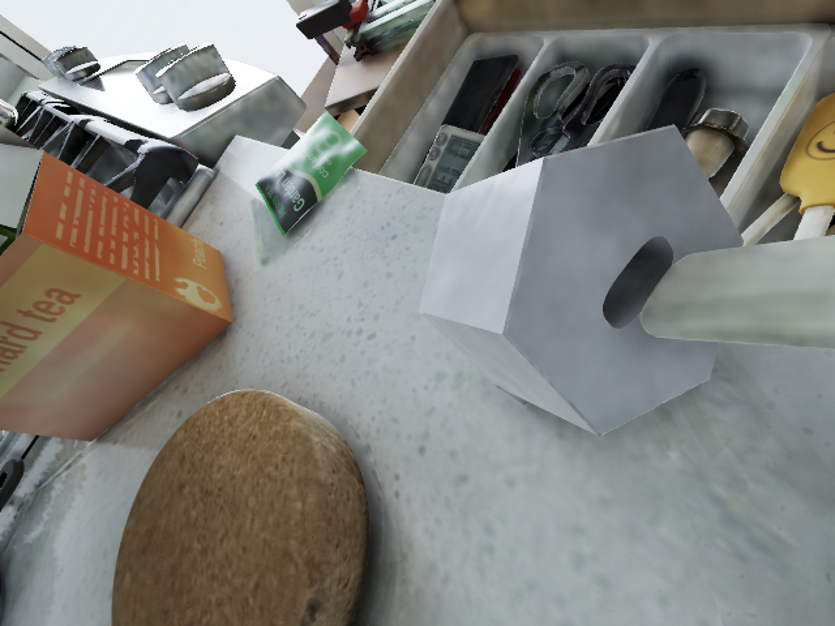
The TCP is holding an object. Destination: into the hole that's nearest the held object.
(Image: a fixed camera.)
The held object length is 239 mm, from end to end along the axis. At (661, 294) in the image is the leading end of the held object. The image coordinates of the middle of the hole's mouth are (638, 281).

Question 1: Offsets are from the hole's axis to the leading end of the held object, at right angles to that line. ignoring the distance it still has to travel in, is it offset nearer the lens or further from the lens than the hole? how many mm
nearer the lens, 2.5 mm

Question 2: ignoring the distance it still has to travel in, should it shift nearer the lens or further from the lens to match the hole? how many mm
further from the lens, 2.5 mm

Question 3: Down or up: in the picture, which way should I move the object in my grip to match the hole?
up

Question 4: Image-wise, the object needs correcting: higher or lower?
Higher
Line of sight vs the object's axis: 49.1°
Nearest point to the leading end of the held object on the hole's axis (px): (673, 283)
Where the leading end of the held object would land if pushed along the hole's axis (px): (628, 292)
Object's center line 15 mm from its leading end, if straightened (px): (752, 301)
